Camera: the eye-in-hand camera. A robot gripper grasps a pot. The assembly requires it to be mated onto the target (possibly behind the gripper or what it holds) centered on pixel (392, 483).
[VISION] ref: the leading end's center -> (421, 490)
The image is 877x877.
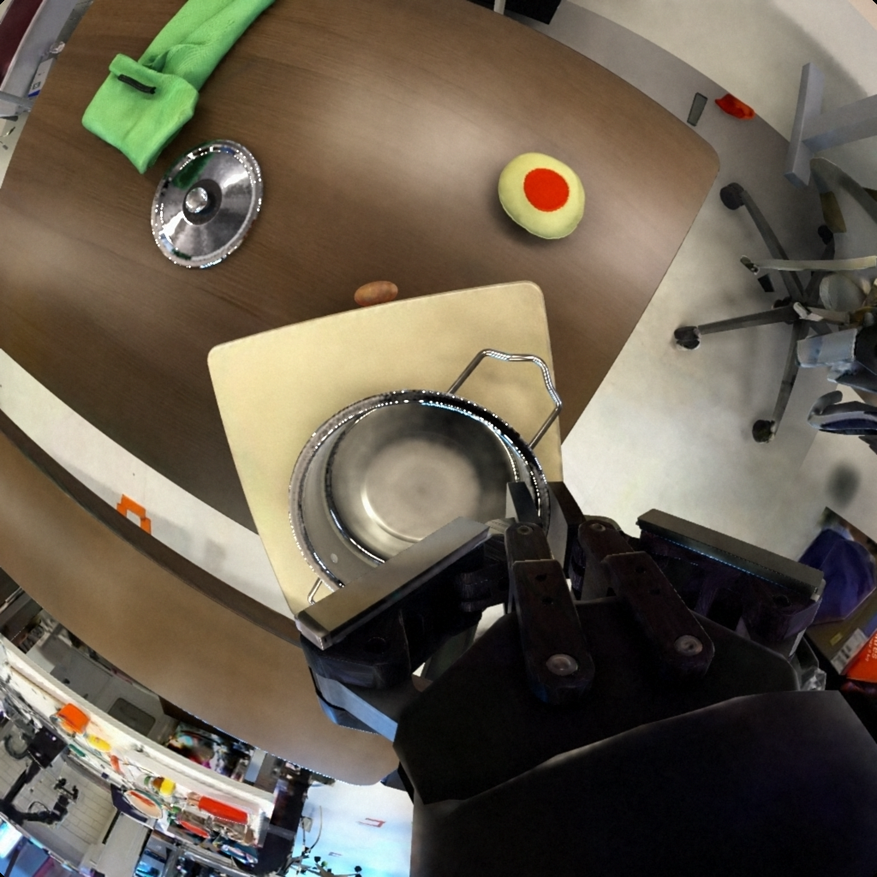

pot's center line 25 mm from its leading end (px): (417, 517)
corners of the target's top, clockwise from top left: (201, 351), (542, 280), (569, 592), (294, 621)
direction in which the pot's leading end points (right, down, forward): [0.03, -0.30, 0.95]
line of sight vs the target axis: 25°
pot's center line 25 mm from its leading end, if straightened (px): (417, 518)
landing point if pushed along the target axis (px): (422, 487)
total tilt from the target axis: 0°
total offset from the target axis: 12.9 mm
